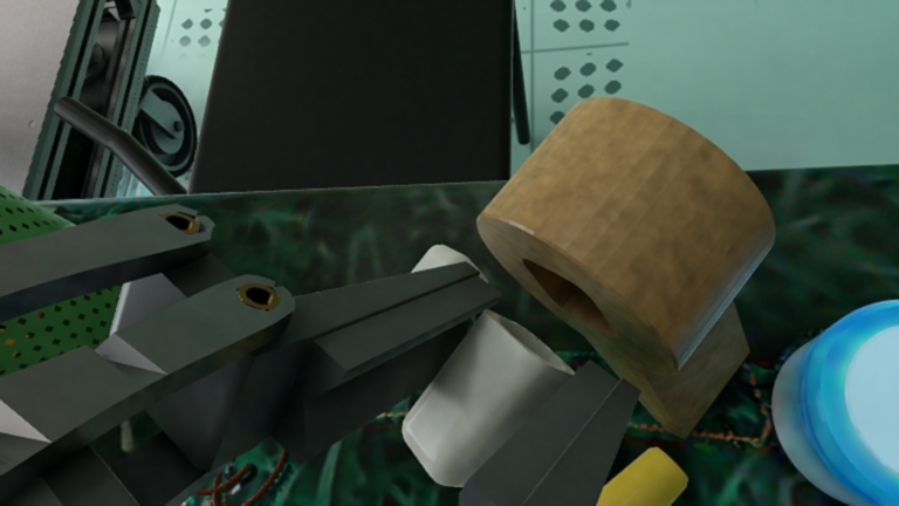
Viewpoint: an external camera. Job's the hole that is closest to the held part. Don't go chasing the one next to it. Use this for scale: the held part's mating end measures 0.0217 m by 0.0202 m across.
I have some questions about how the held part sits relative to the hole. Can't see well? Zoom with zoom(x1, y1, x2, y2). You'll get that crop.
zoom(400, 100, 750, 450)
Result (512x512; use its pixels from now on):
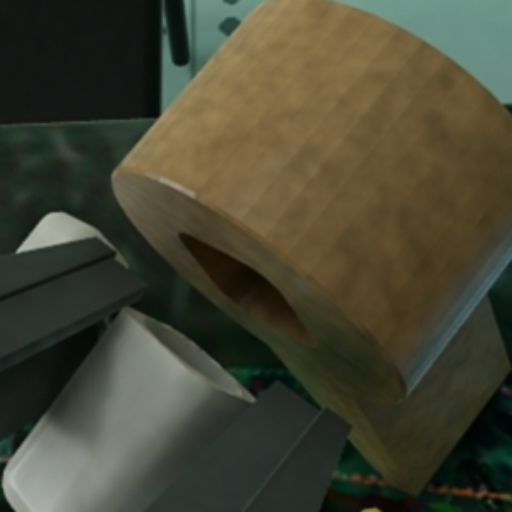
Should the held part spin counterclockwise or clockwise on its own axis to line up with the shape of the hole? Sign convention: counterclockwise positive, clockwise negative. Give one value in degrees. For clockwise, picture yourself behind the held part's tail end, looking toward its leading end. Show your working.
Across its leading end, its midline runs from [150, 317] to [237, 394]
Matched to the hole, that would run from [155, 319] to [233, 392]
So it's rolled about 7° clockwise
Answer: 7
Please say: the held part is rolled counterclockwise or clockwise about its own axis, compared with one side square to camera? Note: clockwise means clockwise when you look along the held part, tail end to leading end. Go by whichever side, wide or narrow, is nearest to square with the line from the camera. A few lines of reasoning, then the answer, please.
Across its leading end, its midline runs from [150, 317] to [237, 394]
Square to the camera, that would run from [138, 313] to [247, 395]
So it's rolled about 31° counterclockwise
Answer: Counterclockwise
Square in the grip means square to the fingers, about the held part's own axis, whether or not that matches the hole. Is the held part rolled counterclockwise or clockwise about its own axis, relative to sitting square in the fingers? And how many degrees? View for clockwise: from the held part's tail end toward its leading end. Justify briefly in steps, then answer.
Across its leading end, its midline runs from [150, 317] to [237, 394]
Square in the fingers, that would run from [140, 313] to [246, 396]
So it's rolled about 22° counterclockwise
Answer: Counterclockwise, 22°
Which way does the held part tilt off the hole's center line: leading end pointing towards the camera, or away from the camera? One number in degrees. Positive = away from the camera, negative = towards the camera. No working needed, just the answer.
-15
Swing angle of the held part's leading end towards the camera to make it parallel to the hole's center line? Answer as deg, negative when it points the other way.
-15
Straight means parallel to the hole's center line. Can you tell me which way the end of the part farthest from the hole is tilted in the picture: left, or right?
Right
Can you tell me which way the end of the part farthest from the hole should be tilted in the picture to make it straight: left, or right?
Left
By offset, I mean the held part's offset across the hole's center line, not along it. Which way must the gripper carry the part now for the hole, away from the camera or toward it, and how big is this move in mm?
Away from the camera, 4.9 mm.
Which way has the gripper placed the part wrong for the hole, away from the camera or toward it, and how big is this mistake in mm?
Toward the camera, 4.9 mm.
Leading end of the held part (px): [192, 353]
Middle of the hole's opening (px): [246, 289]
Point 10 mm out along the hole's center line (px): [206, 338]
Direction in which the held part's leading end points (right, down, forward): [0.58, -0.81, -0.10]
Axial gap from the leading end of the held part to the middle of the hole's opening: 14.0 mm
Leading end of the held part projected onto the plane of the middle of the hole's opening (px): [249, 283]
